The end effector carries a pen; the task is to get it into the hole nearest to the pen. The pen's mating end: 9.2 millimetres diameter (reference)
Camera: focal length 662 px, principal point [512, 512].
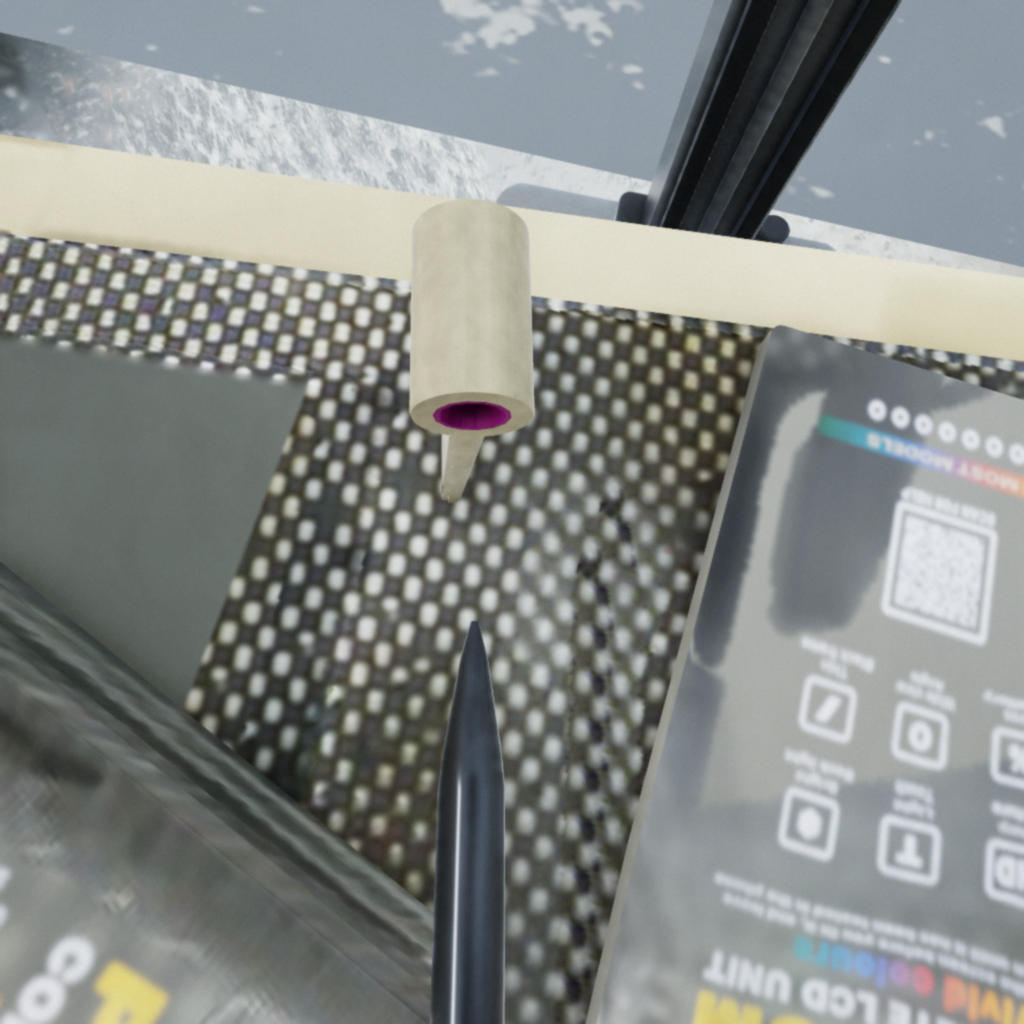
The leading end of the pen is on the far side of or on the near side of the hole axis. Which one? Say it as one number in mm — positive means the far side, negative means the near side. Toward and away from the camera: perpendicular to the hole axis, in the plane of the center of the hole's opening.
6
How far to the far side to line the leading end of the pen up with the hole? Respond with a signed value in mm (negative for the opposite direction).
-6
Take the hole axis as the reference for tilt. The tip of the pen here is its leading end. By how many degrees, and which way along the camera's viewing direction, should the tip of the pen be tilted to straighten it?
6° toward the camera
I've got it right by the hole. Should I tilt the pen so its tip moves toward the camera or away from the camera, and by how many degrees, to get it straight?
Tip toward the camera, 6°
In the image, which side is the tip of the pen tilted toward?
Right
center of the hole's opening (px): [472, 416]
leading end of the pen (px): [474, 621]
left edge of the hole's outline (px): [437, 416]
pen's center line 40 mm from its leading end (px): [468, 934]
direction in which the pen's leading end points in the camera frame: [0.00, -0.95, 0.32]
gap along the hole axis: 30 mm
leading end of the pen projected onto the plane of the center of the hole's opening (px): [473, 431]
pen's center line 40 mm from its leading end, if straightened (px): [477, 924]
